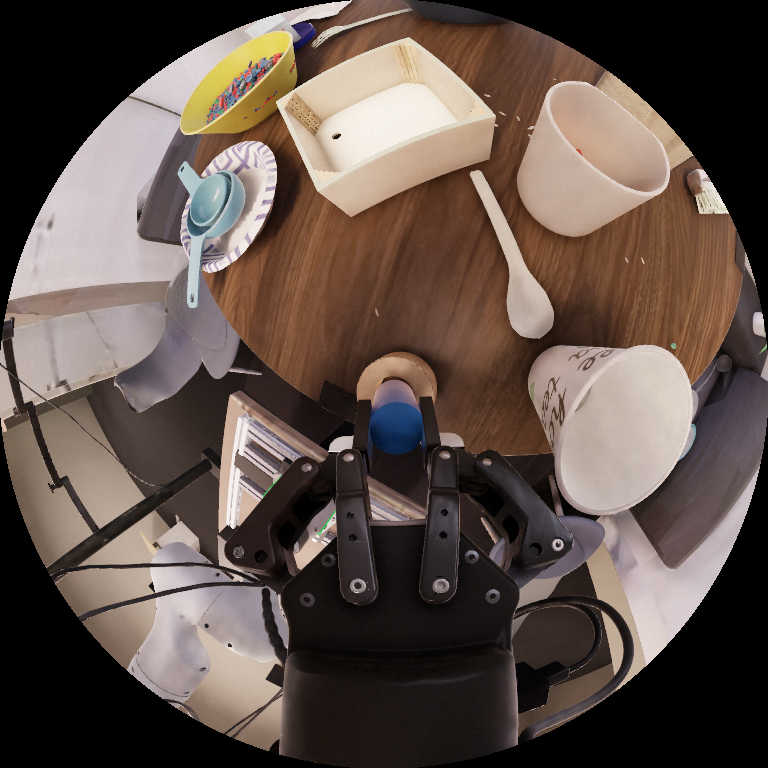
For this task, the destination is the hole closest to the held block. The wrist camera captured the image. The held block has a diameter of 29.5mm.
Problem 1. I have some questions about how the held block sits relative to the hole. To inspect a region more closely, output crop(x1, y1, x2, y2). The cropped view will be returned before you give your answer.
crop(340, 350, 450, 460)
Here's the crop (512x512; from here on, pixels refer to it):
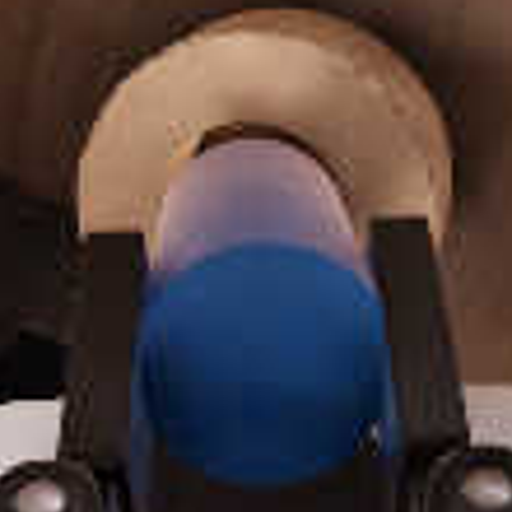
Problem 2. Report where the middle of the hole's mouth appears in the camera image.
(251, 217)
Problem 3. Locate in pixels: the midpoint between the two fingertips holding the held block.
(260, 281)
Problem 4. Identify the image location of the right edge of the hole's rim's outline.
(348, 225)
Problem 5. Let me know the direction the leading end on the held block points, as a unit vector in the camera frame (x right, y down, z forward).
[0.01, -0.21, 0.98]
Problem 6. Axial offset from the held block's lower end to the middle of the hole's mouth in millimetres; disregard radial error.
6 mm
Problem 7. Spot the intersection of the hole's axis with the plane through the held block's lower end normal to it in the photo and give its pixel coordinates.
(241, 229)
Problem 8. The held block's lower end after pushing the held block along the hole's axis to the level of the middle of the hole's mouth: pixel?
(261, 217)
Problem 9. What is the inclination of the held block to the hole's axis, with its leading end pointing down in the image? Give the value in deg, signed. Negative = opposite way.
3
